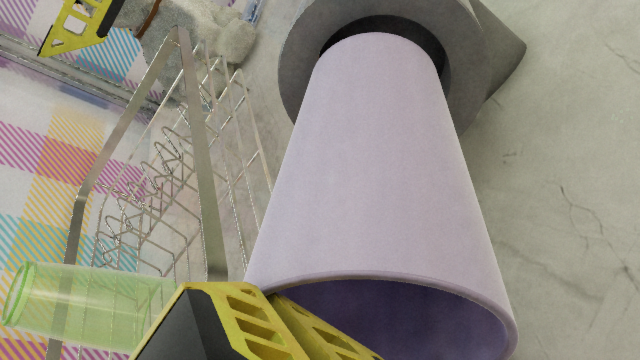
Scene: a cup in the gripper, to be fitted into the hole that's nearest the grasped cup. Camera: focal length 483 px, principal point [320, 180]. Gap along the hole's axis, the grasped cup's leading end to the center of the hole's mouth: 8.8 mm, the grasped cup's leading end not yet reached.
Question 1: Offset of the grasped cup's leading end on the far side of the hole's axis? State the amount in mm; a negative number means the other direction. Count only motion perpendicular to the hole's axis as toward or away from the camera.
-2.7
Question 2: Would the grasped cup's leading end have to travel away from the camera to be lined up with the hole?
yes
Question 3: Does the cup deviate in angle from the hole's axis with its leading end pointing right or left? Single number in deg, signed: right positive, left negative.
-1.1
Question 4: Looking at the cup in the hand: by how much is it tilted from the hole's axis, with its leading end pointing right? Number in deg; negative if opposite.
-1.1
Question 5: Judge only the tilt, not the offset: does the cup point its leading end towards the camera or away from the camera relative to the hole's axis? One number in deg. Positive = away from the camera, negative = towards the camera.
-12.6
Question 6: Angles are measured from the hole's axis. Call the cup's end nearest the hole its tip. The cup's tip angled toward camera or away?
toward
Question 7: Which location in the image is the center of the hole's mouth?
[380, 83]
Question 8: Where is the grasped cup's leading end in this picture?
[373, 86]
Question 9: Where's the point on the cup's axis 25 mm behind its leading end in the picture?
[372, 120]
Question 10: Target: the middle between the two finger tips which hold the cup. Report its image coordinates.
[249, 300]
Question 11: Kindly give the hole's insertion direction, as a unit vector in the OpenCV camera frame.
[0.11, -0.59, 0.80]
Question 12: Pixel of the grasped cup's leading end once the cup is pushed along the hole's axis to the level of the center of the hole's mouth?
[373, 78]
